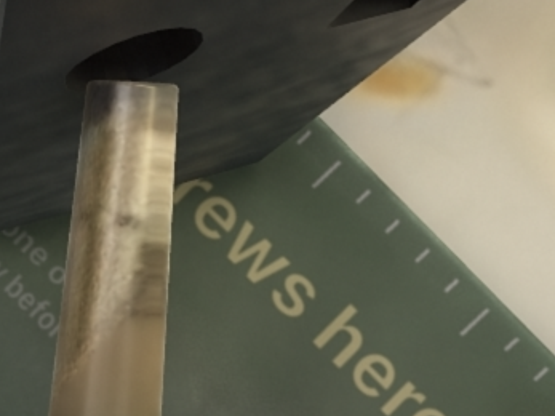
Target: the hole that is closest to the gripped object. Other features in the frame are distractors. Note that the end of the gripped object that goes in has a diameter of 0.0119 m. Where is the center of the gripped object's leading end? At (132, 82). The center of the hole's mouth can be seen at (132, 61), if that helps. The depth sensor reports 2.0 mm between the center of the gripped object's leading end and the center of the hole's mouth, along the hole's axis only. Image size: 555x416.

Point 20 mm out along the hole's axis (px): (185, 256)
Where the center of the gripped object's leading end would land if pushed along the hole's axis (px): (127, 63)
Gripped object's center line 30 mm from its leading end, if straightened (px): (210, 374)

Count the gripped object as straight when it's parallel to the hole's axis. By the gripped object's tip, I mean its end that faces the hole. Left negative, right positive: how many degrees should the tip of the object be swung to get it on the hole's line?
-21°

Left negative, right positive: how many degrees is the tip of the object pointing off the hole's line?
21°

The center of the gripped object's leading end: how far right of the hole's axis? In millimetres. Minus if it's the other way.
-0.5

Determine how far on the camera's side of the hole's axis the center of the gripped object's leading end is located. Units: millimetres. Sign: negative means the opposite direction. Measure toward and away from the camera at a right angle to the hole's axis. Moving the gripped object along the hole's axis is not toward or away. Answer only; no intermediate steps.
0.2

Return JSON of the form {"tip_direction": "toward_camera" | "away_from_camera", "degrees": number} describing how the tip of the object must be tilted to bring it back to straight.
{"tip_direction": "away_from_camera", "degrees": 14}
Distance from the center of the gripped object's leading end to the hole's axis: 0.6 mm
